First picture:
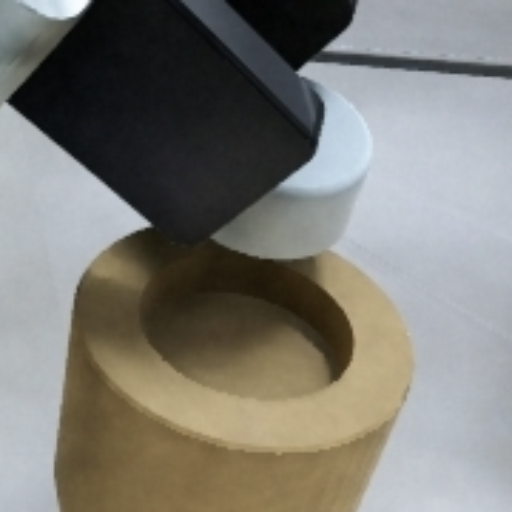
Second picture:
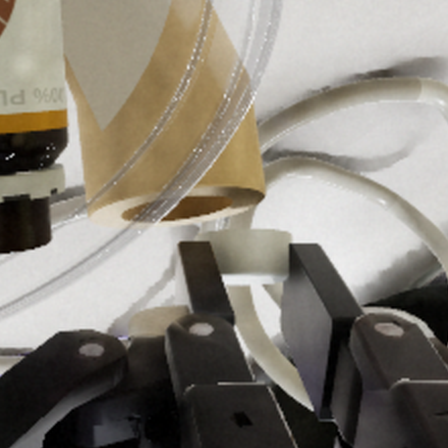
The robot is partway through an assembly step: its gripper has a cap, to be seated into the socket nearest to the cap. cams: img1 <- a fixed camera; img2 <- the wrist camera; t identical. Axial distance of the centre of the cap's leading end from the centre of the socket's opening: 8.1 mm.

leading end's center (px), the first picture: (264, 195)
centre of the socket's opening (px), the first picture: (247, 322)
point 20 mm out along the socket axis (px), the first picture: (286, 176)
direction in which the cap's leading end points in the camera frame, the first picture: [-0.16, 0.53, 0.83]
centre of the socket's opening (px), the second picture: (176, 209)
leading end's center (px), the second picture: (243, 236)
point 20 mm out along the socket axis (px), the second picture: (187, 295)
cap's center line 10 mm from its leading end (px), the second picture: (243, 280)
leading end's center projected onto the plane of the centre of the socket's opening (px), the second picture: (238, 201)
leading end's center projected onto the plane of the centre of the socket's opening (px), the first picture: (250, 250)

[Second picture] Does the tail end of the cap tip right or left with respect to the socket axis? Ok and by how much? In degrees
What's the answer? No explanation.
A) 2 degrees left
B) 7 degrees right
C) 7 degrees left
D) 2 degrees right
C

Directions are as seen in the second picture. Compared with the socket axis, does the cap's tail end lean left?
yes

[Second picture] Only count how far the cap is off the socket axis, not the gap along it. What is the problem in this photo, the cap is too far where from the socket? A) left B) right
B

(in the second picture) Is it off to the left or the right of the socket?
right
